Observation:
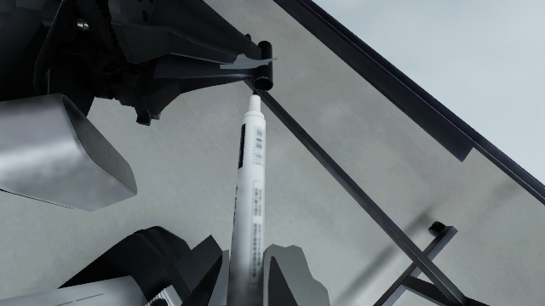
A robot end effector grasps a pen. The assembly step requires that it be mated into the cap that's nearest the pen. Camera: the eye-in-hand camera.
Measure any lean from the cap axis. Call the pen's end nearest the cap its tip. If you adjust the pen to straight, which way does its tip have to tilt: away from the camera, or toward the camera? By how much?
Toward the camera, 3 degrees
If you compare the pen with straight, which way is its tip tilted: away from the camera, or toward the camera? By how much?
Away from the camera, 3 degrees
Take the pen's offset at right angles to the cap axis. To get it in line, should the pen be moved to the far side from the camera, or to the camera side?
To the camera side, 1.9 mm.
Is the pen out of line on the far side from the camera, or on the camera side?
On the far side from the camera, 1.9 mm.
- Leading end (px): [255, 89]
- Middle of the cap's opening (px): [262, 84]
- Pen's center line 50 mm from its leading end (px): [252, 155]
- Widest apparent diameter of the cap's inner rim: 17 px
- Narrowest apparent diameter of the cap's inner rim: 12 px
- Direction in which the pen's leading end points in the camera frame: [0.00, -0.89, 0.45]
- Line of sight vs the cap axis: 48°
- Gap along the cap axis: 3.3 mm
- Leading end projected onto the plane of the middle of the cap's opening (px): [255, 86]
